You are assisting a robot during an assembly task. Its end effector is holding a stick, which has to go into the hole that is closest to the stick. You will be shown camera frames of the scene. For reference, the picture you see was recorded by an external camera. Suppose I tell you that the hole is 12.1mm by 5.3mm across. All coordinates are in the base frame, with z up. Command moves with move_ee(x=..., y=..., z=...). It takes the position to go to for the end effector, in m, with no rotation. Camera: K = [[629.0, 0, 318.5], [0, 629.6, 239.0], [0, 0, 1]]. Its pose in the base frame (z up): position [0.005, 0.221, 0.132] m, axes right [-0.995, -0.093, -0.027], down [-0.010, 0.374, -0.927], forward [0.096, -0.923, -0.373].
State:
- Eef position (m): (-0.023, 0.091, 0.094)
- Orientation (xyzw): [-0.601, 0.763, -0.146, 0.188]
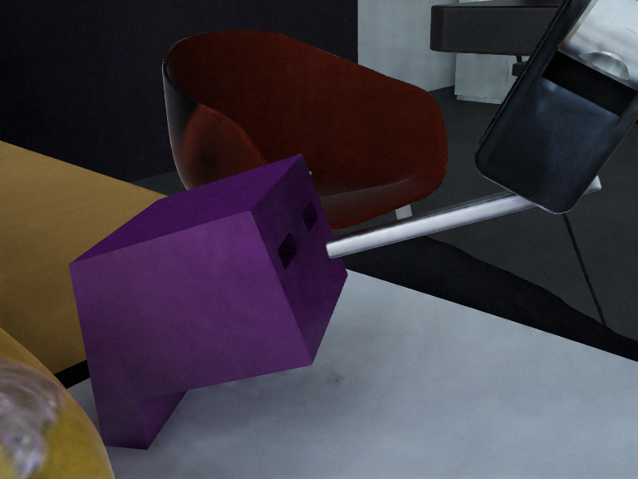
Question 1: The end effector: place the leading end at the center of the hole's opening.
move_ee(x=-0.012, y=0.090, z=0.093)
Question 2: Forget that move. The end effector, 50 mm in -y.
move_ee(x=-0.023, y=0.041, z=0.094)
